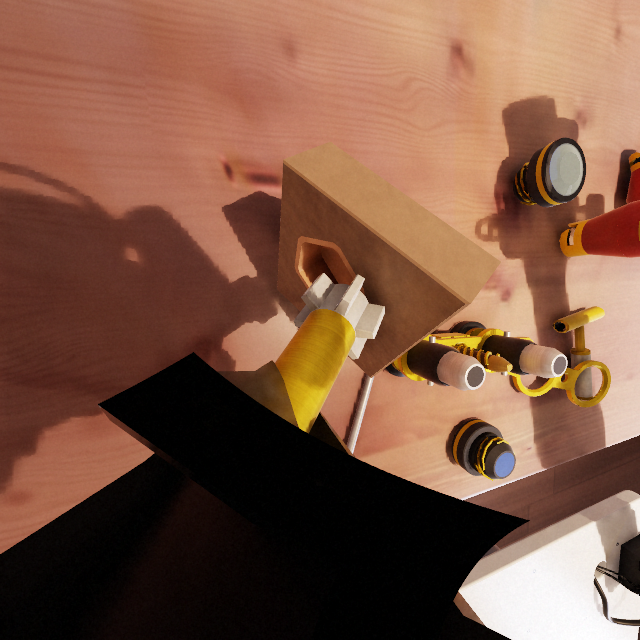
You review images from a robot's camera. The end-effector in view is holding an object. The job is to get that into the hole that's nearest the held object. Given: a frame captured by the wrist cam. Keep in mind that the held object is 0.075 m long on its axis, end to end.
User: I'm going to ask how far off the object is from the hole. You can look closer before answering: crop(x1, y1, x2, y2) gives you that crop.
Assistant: crop(210, 150, 560, 500)
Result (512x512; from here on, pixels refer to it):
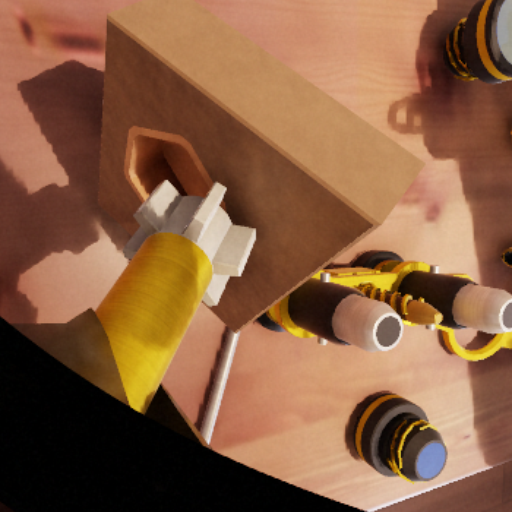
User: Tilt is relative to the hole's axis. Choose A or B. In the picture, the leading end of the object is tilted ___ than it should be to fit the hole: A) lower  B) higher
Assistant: B
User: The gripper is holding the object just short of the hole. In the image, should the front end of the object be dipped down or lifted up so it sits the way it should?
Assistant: down
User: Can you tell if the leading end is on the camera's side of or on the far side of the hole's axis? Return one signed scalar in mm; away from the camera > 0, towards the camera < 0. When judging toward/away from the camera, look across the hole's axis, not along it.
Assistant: -12
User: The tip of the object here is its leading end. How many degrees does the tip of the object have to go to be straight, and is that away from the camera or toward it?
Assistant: 16.2°, toward the camera
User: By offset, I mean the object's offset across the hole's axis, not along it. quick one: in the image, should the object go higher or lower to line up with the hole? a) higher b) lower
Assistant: a
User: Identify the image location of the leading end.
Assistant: (199, 224)
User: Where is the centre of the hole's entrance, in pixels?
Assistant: (169, 189)
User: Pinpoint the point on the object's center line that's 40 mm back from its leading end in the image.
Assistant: (137, 328)
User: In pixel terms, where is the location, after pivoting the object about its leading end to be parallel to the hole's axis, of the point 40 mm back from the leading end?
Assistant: (97, 313)
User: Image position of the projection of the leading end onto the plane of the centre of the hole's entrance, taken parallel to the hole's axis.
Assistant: (214, 211)
